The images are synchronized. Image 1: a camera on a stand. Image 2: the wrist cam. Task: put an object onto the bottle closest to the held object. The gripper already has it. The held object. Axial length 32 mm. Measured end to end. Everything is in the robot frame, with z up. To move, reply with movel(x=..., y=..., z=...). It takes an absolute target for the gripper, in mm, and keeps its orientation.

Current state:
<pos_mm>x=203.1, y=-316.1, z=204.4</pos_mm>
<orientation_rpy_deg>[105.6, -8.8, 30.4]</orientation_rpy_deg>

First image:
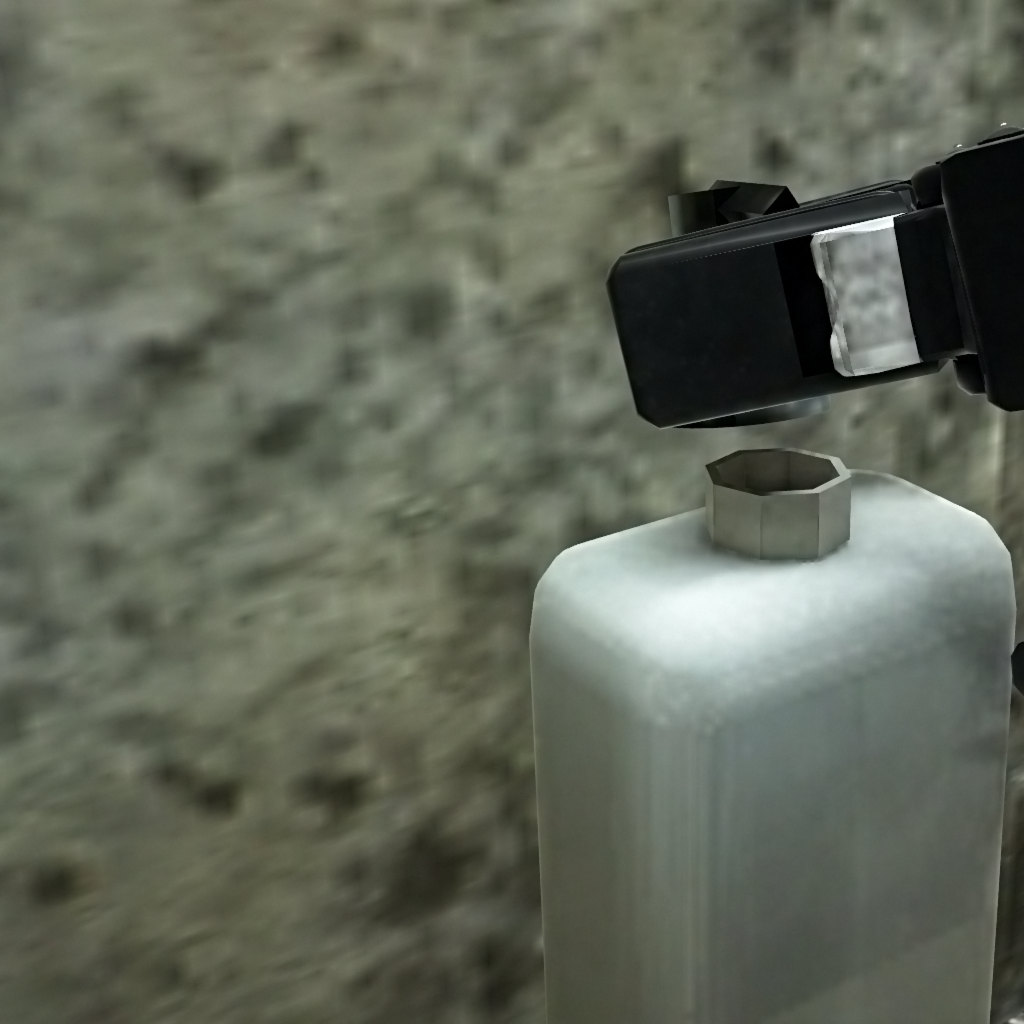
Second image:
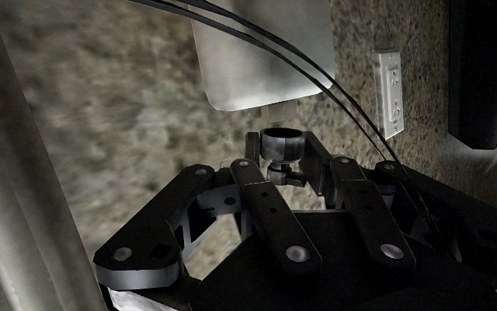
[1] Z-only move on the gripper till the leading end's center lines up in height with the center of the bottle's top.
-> movel(x=203.1, y=-316.1, z=196.8)
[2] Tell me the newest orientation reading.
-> [105.6, -8.8, 30.4]
